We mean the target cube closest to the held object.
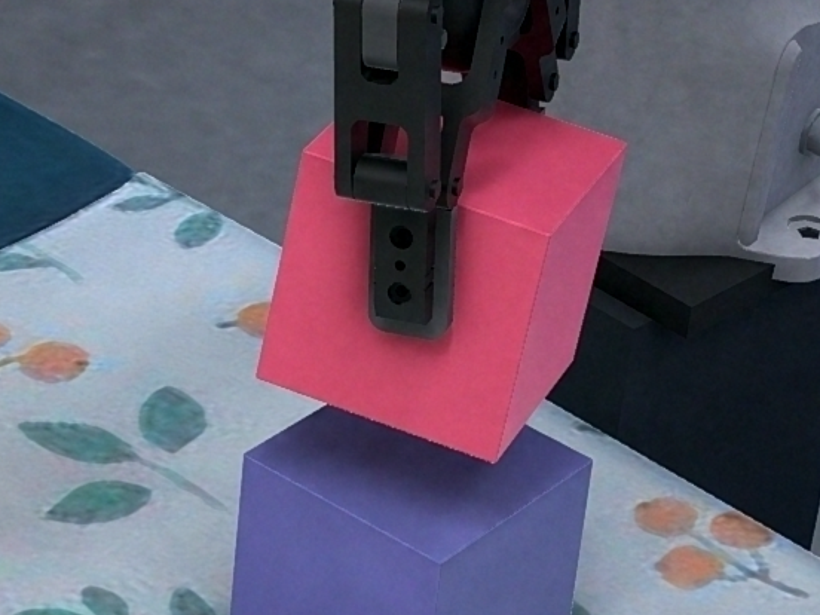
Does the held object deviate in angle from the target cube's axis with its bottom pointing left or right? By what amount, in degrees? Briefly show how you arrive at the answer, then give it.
Bottom at (417, 369)
10 mm back along its center line: (424, 338)
If it were straight, that would be at (421, 339)
The difference has a component of 3.3 px right
At about 3.63 px/mm, that's 3.3 / 3.63 = 0.9 mm
Its tail end leans asin(0.9 / 10) = 5° that way, so its bottom points left
Answer: Left, 5 degrees
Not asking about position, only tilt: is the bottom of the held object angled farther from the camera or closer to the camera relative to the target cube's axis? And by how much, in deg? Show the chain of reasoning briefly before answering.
If it were straight, the held object would be seen about 57° from end-on
It's seen about 62° from end-on
Its tail end leans 62 - 57 = 5° farther from the camera, so its bottom points closer to the camera
Answer: Closer, 5 degrees
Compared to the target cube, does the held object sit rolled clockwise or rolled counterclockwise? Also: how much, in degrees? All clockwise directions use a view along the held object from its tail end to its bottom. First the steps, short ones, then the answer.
Across its bottom, its midline runs from (301, 328) to (535, 411)
Matched to the target cube, that would run from (321, 315) to (517, 425)
So it's rolled about 18° counterclockwise
Answer: Counterclockwise, 18 degrees
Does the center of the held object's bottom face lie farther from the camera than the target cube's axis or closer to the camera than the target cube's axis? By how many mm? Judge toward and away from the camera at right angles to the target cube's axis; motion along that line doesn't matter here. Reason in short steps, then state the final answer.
Bottom at (417, 369), target cube at (419, 455)
Gap along the axis ≈ 27.5 mm
Pushed straight on, it lands at (407, 451)
Its miss has a component of 3.2 px farther from the camera
Scale that way ≈ 2.01 px/mm
Offset = 3.2 / 2.01 = 1.6 mm
Answer: Farther, 1.6 mm
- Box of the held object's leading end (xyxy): [254, 281, 573, 465]
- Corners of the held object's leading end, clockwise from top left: (345, 281), (573, 361), (495, 465), (254, 378)
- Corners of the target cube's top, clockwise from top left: (240, 452), (400, 356), (596, 459), (440, 563)
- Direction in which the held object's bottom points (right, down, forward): [-0.20, 0.86, 0.47]
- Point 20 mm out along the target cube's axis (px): (427, 397)
